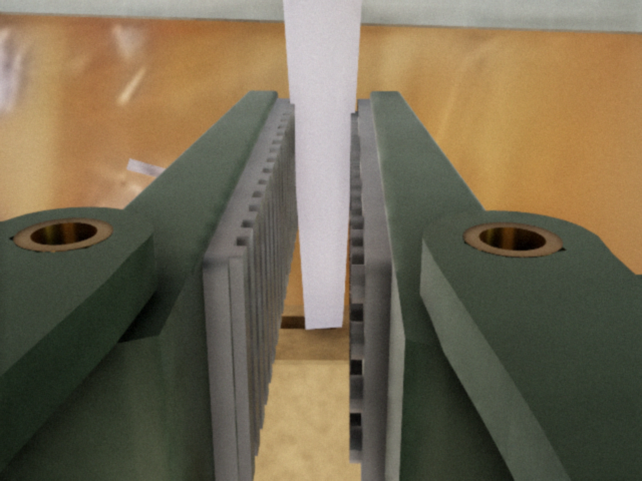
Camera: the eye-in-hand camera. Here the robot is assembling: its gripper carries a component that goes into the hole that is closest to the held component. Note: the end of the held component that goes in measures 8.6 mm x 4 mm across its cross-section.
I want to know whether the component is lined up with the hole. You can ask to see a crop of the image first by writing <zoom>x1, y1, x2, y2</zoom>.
<zoom>210, 150, 430, 370</zoom>
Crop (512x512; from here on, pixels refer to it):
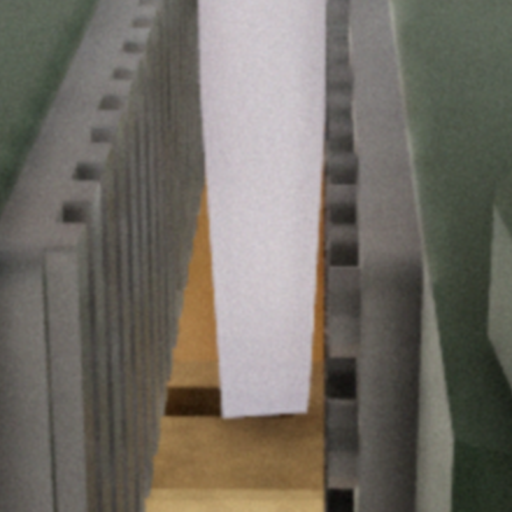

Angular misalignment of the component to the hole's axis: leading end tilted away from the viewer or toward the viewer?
away

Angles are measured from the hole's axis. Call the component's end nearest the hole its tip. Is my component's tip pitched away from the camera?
Yes.

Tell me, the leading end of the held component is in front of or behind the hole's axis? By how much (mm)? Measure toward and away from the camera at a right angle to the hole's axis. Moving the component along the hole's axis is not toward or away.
in front, 2 mm

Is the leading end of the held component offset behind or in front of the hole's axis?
in front

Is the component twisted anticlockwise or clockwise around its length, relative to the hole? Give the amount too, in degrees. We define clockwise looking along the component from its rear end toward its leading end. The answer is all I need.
clockwise, 1 degree

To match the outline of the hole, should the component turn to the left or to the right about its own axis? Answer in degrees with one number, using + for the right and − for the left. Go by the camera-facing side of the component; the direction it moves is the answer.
+1

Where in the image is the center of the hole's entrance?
[226, 401]

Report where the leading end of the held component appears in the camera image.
[265, 407]

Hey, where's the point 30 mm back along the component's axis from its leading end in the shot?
[261, 13]

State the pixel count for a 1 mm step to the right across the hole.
13.2

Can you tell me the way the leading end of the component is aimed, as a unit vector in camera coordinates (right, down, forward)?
[0.01, 0.94, 0.35]

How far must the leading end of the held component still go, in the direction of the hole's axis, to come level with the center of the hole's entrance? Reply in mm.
0 mm

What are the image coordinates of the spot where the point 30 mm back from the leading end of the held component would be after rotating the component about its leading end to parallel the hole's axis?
[260, 6]

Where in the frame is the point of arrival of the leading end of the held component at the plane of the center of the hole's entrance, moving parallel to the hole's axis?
[266, 412]
